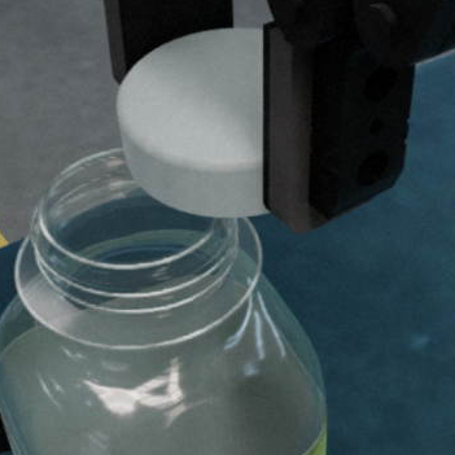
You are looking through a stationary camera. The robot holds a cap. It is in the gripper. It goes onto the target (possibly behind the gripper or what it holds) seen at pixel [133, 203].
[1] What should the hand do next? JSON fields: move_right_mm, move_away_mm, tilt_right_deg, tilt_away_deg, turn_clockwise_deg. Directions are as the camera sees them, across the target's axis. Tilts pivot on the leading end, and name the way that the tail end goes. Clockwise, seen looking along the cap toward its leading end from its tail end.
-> {"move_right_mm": -19.1, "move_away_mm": -4.4, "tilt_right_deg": 4, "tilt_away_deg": 1, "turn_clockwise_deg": 0}
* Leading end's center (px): (238, 142)
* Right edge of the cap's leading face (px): (346, 130)
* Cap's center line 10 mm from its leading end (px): (232, 97)
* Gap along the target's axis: 9 mm
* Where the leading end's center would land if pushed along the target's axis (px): (240, 179)
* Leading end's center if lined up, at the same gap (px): (127, 165)
